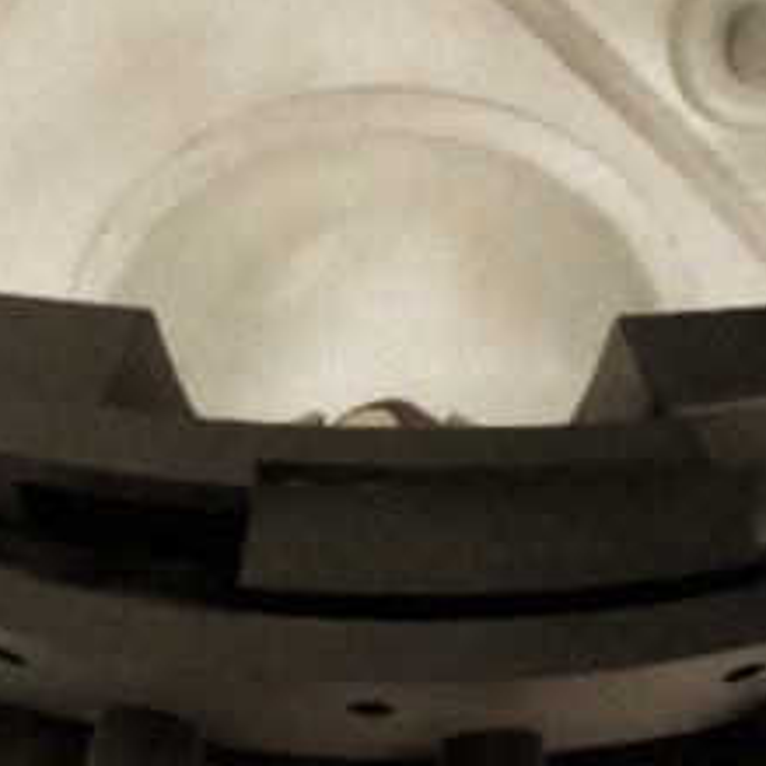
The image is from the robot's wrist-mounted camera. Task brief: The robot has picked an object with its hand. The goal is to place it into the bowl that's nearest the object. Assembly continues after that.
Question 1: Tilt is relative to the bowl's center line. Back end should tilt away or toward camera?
away
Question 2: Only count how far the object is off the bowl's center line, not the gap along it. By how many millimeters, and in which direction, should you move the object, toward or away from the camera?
6.8 mm toward the camera
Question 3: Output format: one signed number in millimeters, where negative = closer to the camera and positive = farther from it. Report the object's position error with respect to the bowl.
6.8
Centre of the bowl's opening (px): [383, 422]
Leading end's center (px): [391, 456]
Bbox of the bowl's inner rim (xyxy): [98, 136, 667, 607]
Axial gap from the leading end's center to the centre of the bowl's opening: 4.8 mm
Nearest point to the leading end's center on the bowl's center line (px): [383, 434]
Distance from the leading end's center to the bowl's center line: 7.0 mm
